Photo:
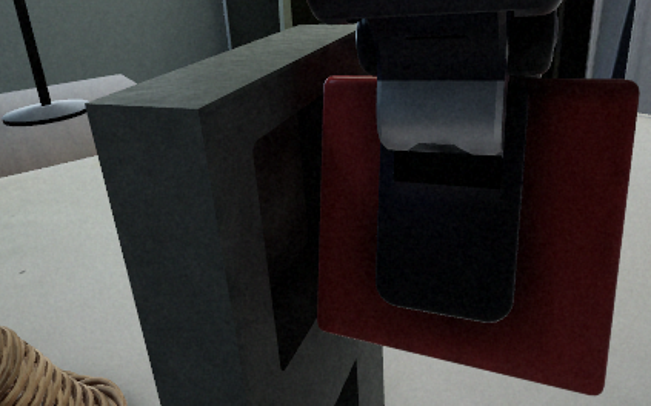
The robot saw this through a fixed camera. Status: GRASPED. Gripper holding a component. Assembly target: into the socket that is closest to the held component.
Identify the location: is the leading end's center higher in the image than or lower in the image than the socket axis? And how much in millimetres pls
higher, 6 mm
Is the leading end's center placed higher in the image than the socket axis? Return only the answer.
yes
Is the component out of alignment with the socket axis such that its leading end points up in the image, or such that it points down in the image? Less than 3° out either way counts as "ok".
ok
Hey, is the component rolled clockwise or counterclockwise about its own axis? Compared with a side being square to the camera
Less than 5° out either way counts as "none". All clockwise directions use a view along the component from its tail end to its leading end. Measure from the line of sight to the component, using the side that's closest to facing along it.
counterclockwise
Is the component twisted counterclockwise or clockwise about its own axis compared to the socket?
clockwise
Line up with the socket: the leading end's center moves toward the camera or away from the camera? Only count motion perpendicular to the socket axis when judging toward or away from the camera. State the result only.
toward
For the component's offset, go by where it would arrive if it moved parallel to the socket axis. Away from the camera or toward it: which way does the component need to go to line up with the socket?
toward
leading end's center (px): (358, 186)
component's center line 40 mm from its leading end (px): (550, 207)
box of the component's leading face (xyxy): [313, 75, 391, 332]
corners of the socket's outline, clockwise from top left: (251, 144), (350, 74), (359, 248), (281, 375)
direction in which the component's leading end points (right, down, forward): [-0.90, -0.08, 0.42]
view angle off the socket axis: 68.3°
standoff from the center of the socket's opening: 7 mm
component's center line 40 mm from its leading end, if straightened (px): (550, 207)
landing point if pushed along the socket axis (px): (331, 183)
